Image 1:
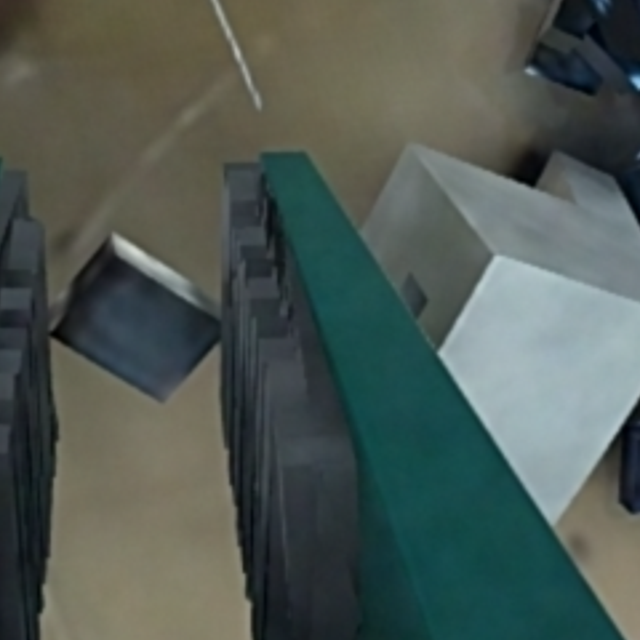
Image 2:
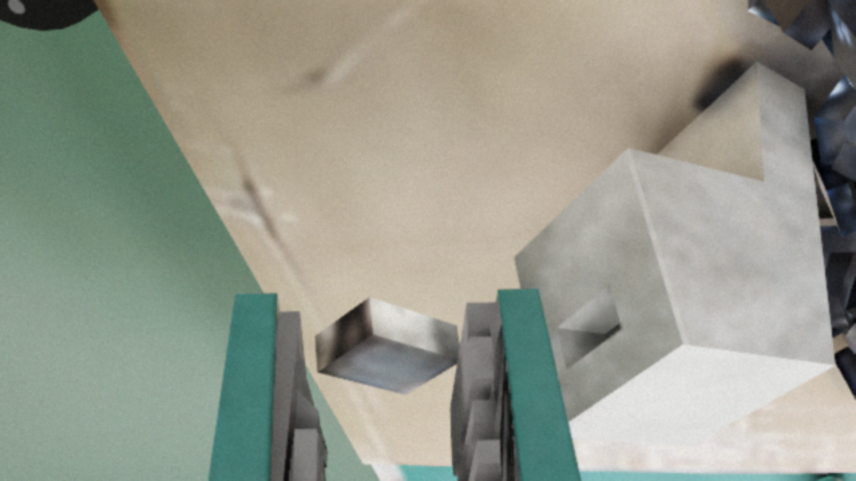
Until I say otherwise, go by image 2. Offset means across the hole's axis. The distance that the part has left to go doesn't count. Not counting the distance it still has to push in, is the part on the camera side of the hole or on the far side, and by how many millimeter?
On the far side, 4 mm.
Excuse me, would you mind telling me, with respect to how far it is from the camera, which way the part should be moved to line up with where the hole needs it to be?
Nearer the camera
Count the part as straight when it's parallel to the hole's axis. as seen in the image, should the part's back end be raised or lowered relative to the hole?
it should be lowered.
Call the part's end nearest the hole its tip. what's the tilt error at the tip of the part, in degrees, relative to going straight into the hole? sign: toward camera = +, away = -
-11°
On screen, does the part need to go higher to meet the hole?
Yes
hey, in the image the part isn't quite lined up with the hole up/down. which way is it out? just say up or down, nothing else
down
